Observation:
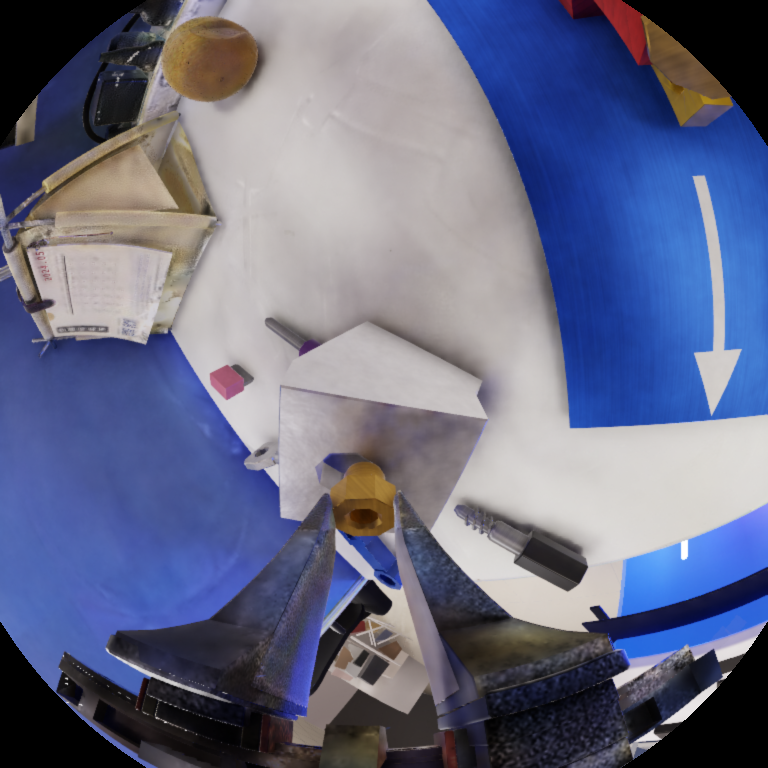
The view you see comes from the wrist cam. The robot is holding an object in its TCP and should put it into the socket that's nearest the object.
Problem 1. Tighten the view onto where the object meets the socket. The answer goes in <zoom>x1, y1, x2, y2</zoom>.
<zoom>240, 380, 400, 540</zoom>
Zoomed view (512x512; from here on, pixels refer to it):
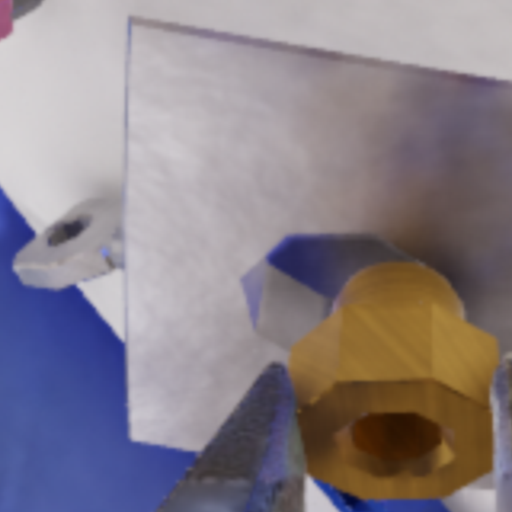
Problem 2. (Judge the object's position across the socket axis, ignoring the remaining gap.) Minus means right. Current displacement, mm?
-6.8 mm
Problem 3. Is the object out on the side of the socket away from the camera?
No
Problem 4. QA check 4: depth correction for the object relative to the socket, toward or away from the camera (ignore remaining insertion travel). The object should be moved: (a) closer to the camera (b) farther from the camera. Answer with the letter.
b
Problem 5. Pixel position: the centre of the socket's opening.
(342, 304)
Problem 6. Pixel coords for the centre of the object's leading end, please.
(398, 299)
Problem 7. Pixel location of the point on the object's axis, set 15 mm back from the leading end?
(396, 396)
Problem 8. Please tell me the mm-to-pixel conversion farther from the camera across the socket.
5.5
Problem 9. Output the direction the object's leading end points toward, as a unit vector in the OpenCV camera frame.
[-0.03, -0.51, 0.86]
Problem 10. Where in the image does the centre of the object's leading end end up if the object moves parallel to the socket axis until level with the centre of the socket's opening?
(398, 296)
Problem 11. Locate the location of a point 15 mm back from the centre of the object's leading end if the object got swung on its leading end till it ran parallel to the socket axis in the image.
(395, 394)
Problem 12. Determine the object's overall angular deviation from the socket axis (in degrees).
1
